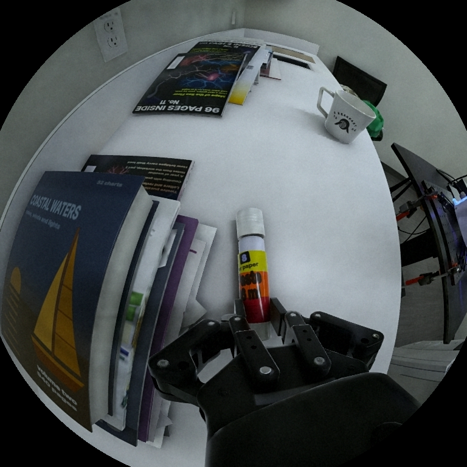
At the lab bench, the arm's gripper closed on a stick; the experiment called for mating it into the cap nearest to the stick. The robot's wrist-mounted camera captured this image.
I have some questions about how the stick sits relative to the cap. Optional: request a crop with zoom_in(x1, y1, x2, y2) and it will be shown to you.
zoom_in(190, 210, 310, 330)
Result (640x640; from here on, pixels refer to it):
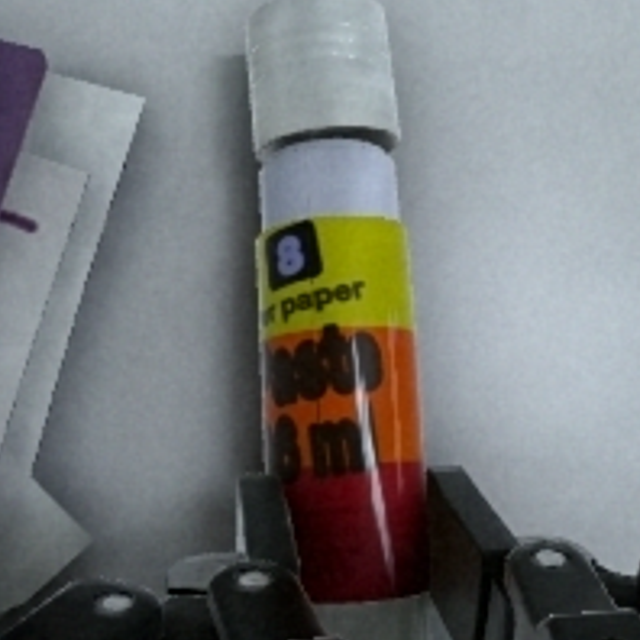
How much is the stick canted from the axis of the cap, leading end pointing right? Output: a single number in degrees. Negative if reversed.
1
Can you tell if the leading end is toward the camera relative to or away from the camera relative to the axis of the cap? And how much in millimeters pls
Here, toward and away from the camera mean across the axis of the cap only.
1.5 mm away
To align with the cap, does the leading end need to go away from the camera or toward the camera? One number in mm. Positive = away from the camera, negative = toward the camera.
-1.5
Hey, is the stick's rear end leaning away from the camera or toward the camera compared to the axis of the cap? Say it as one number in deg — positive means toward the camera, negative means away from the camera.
3
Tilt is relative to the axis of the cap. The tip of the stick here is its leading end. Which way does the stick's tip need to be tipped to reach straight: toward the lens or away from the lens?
Toward the lens, by 3°.
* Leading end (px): (326, 159)
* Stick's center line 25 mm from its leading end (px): (334, 282)
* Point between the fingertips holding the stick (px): (347, 519)
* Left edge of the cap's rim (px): (260, 157)
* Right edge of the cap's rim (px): (396, 144)
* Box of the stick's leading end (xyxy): [265, 136, 387, 180]
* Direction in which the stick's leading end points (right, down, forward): [-0.03, -0.92, 0.39]
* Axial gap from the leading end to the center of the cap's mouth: 1.3 mm
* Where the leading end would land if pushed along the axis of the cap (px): (325, 153)
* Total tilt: 4°
